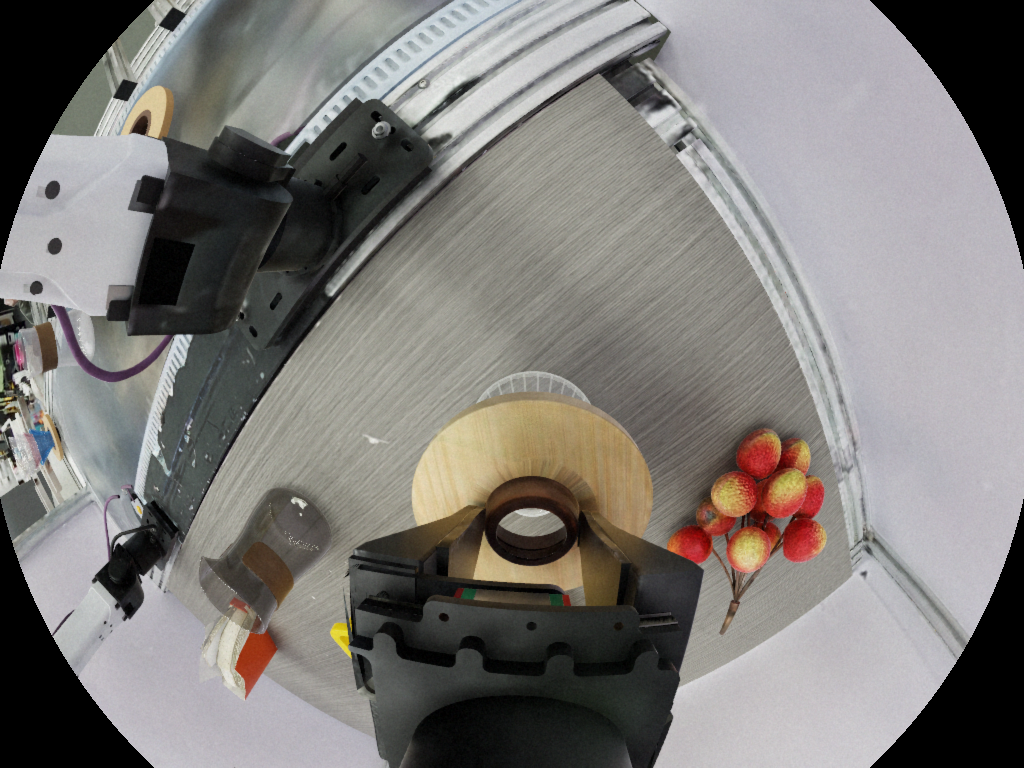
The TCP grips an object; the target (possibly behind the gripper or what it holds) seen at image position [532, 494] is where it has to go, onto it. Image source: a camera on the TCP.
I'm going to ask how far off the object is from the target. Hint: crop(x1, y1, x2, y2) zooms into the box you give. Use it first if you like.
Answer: crop(380, 330, 720, 670)
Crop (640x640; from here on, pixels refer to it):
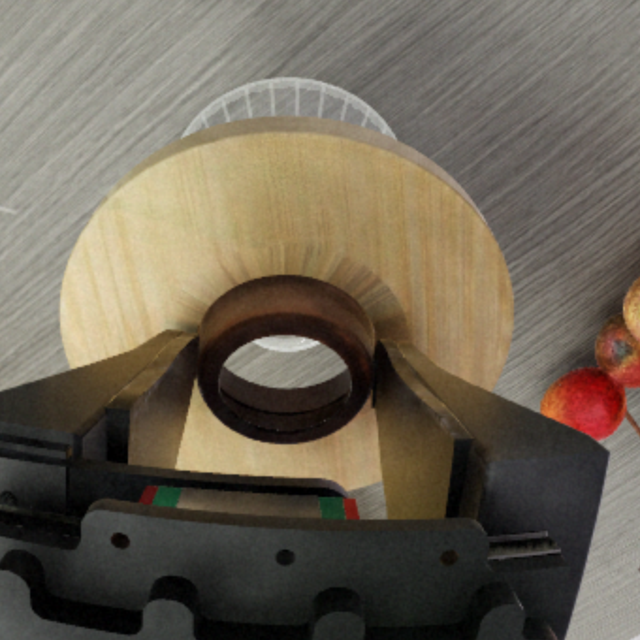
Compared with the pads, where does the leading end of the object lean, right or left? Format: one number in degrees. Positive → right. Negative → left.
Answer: 0
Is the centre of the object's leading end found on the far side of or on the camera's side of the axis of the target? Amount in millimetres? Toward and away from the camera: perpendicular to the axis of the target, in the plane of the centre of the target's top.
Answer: camera's side, 4.0 mm
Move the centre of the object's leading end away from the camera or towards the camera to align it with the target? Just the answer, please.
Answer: away
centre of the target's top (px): (287, 308)
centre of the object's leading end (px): (286, 323)
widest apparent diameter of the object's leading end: 430 px
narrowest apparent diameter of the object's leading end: 354 px
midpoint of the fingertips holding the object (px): (282, 400)
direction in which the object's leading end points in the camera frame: [0.06, -0.29, 0.96]
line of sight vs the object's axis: 35°
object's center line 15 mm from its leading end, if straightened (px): (286, 357)
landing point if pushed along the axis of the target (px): (286, 297)
